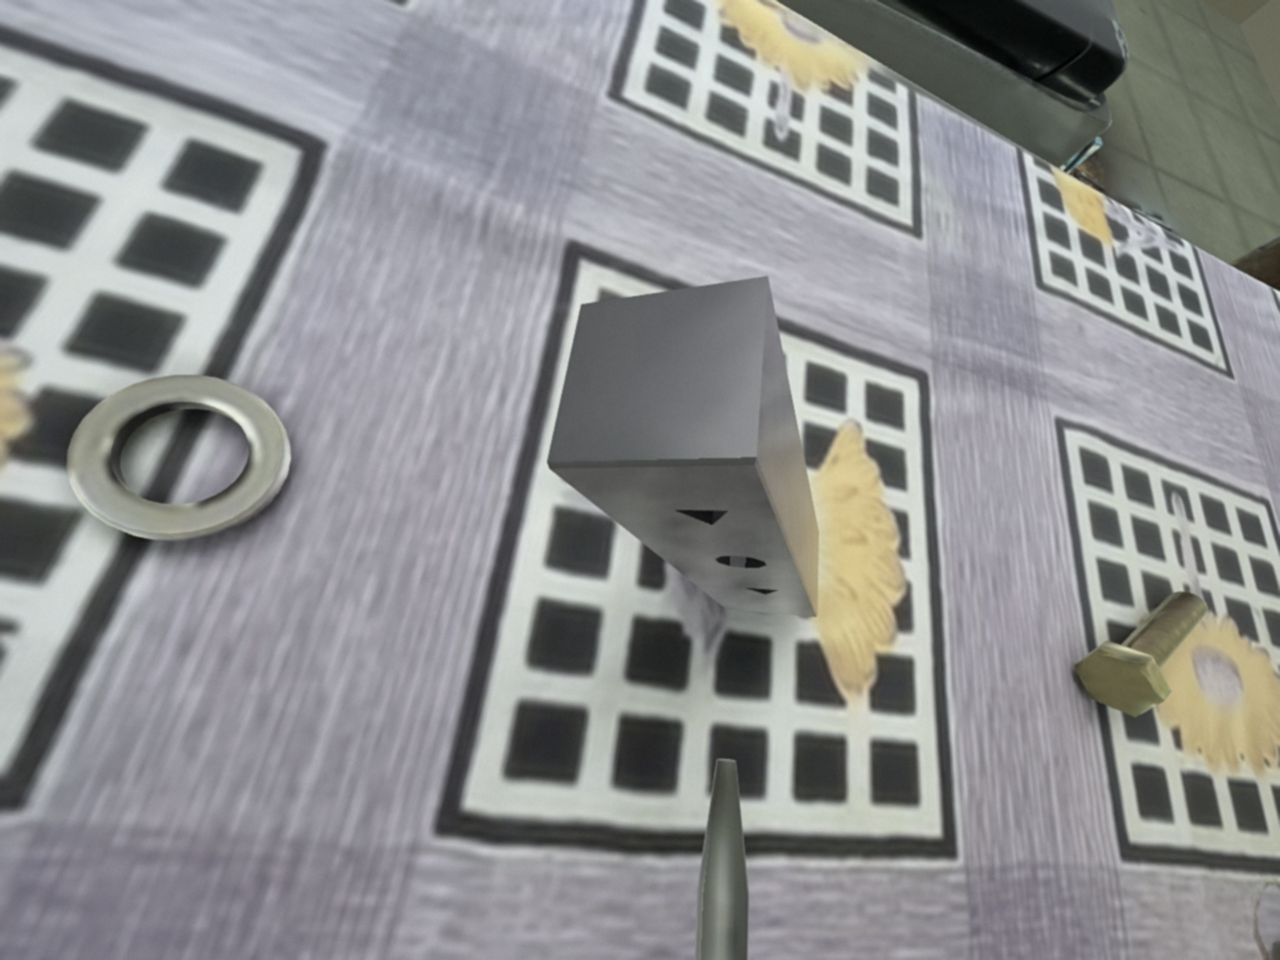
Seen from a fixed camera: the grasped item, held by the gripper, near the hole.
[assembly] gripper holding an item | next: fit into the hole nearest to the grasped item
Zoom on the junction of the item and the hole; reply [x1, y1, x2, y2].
[520, 330, 1150, 960]
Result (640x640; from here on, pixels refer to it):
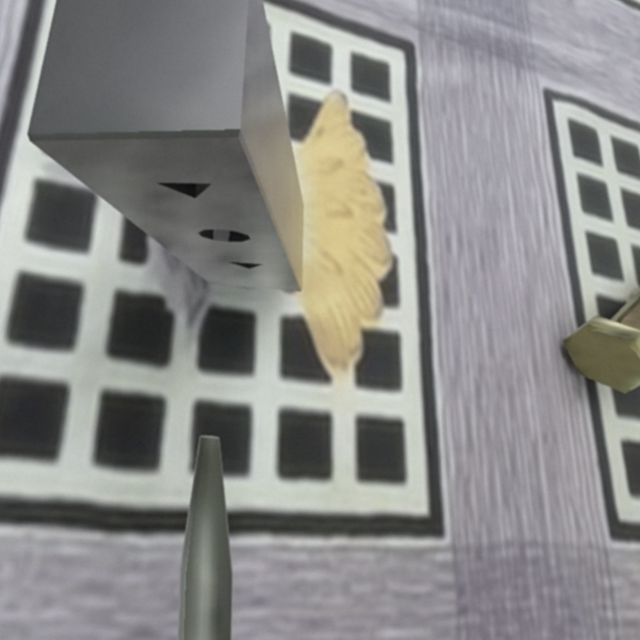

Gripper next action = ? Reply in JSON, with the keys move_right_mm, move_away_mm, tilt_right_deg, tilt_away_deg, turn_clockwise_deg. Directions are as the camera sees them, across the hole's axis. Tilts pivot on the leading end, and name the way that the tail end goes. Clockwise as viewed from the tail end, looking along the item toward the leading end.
{"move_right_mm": 0.0, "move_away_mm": -3.1, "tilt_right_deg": -2, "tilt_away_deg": -1, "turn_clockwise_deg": 0}

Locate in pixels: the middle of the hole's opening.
(224,235)

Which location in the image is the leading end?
(209,436)

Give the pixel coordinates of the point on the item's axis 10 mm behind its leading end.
(206,526)

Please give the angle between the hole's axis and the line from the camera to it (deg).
77°

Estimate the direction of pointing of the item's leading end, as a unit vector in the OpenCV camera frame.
[0.10, -0.93, 0.34]

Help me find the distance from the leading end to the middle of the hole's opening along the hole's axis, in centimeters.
2.61 cm

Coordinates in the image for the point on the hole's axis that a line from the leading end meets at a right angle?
(209,439)

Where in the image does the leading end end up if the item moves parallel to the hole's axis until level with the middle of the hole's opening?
(223,240)
